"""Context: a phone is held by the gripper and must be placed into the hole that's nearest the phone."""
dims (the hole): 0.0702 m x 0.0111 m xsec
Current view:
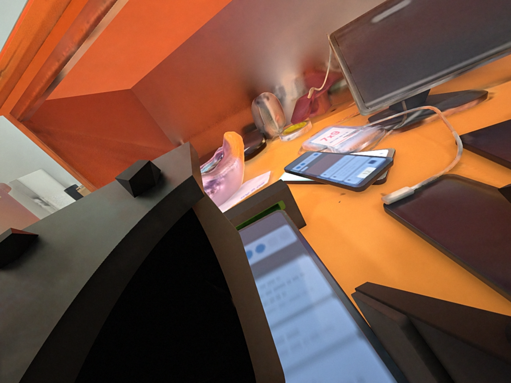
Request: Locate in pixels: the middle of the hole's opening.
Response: [253, 221]
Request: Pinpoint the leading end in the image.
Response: [252, 226]
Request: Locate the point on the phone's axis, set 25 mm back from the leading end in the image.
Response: [258, 243]
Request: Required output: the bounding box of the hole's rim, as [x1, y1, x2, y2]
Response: [225, 202, 281, 239]
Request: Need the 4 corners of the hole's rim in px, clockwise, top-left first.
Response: [225, 233], [278, 202], [281, 209], [230, 239]
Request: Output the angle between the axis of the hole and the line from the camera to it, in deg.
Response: 36°
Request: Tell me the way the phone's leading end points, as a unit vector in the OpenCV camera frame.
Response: [-0.21, -0.40, 0.89]
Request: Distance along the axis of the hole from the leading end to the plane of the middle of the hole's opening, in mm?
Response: 28.6 mm
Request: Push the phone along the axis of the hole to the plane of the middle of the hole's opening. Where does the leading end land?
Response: [247, 211]
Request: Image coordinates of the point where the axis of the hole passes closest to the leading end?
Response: [259, 237]
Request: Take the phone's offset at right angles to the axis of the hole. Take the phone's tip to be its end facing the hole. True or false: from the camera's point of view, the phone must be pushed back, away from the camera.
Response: True
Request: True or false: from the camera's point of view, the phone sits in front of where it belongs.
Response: True
